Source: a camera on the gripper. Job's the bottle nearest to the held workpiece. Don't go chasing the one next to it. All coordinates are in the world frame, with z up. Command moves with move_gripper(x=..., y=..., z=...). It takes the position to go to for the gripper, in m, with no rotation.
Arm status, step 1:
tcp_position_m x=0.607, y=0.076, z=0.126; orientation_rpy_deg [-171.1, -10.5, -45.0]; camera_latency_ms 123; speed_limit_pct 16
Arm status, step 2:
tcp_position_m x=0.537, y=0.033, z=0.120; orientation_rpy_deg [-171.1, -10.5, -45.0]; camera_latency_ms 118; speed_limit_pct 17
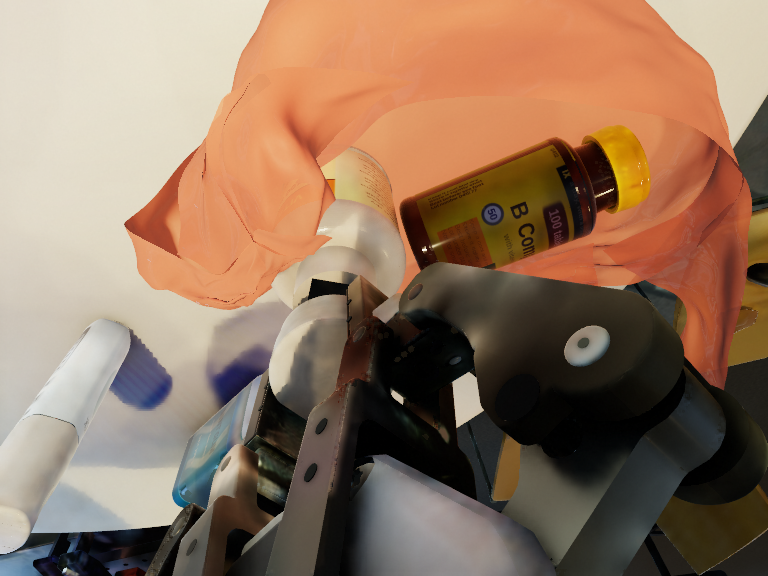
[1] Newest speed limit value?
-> 17%

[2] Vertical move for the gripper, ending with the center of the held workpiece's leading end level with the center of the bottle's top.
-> move_gripper(x=0.537, y=0.033, z=0.108)

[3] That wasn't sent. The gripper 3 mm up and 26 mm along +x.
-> move_gripper(x=0.563, y=0.033, z=0.123)
